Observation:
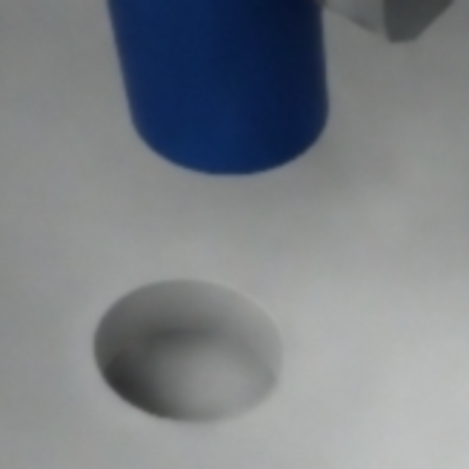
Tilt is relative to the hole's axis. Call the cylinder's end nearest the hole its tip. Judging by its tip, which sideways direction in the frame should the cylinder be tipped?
Left
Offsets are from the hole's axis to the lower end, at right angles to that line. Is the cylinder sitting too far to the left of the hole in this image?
No
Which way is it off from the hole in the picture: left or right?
Right
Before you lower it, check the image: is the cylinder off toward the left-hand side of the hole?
No
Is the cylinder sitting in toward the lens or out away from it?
out
